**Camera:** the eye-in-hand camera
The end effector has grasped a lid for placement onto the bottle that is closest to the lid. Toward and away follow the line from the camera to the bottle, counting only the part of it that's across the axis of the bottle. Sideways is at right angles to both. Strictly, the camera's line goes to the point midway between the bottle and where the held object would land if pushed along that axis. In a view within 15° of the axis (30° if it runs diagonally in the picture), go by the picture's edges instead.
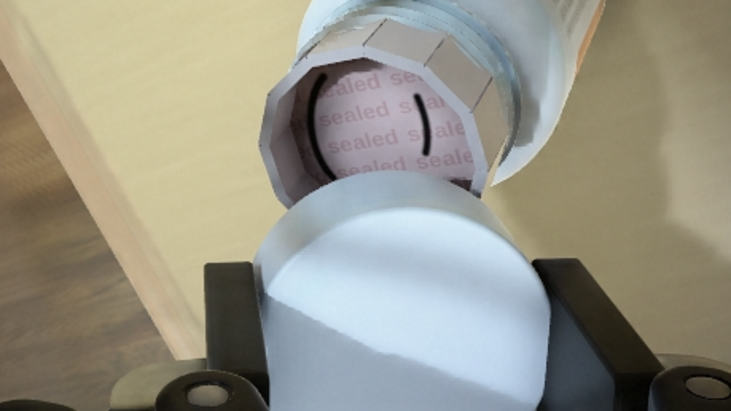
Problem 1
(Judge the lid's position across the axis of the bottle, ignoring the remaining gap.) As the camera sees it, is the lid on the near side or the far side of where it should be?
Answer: the far side
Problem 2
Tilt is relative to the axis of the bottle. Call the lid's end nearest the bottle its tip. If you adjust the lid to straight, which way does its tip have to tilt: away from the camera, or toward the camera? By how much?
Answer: Toward the camera, 21 degrees
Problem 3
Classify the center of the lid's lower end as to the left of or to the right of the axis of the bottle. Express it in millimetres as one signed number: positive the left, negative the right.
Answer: -14.3
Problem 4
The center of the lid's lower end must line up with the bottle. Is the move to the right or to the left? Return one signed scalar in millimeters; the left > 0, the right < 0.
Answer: 14.3
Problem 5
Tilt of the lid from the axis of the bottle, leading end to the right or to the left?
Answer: Left
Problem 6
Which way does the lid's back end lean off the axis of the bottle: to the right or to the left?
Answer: Right
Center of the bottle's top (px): (368, 157)
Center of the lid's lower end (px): (385, 303)
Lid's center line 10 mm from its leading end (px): (395, 332)
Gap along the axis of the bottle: 11.2 mm
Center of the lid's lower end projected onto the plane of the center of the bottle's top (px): (405, 267)
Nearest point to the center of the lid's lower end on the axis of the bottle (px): (345, 189)
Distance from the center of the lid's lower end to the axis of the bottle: 20.2 mm
